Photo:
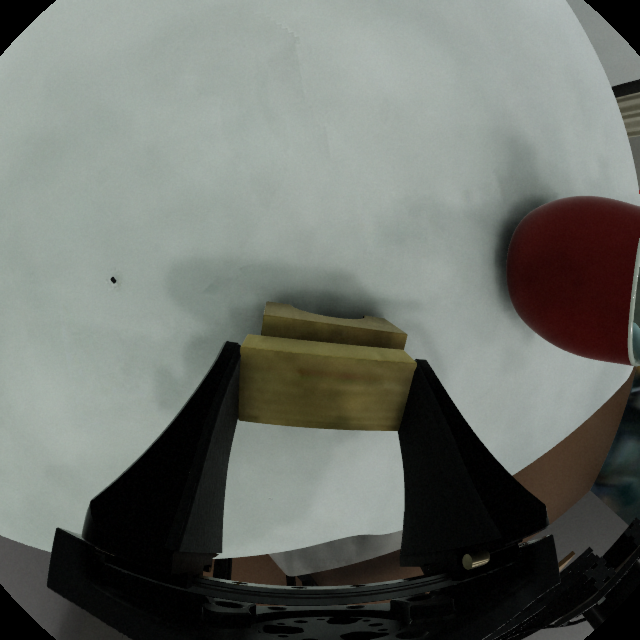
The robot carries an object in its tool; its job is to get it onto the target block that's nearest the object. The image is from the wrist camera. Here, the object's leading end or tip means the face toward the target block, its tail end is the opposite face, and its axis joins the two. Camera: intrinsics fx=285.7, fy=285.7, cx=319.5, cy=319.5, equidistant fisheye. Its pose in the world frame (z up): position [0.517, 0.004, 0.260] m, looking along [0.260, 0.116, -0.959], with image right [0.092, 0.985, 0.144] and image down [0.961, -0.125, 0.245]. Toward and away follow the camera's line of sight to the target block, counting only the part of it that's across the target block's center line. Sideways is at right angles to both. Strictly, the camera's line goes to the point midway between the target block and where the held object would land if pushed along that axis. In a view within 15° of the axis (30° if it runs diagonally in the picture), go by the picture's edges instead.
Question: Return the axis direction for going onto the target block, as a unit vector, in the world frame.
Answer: [0.00, 0.00, -1.00]
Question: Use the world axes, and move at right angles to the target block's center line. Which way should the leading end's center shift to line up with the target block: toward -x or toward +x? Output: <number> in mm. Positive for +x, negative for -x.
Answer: -4
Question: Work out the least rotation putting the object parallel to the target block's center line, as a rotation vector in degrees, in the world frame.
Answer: [-4, 1, 0]
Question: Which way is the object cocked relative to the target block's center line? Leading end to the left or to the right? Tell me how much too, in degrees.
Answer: Right, 3 degrees
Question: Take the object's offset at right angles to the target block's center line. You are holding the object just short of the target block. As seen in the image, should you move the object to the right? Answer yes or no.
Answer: Yes
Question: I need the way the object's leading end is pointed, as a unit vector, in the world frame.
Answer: [0.02, 0.07, -1.00]
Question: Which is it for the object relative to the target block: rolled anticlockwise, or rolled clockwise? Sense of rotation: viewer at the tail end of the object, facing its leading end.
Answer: Anticlockwise
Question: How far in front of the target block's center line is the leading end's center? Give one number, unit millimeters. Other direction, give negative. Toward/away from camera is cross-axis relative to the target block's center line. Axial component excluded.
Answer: -3
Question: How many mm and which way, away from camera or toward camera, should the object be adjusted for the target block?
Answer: 3 mm toward the camera.
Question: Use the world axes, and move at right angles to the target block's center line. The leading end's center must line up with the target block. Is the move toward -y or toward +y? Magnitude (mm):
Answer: +y, 5 mm
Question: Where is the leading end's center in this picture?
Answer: (323, 377)
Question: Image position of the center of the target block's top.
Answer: (333, 359)
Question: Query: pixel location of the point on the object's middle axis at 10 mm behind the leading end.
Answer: (325, 389)
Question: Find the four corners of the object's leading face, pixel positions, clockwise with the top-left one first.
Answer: (247, 333), (404, 349), (388, 412), (244, 401)
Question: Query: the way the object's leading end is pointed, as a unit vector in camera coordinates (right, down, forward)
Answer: [-0.08, -0.24, 0.97]
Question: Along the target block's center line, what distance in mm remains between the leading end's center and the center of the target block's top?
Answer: 5 mm
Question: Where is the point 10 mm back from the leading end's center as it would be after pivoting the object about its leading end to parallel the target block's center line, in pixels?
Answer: (327, 389)
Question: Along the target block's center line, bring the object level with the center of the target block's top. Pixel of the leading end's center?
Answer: (321, 371)
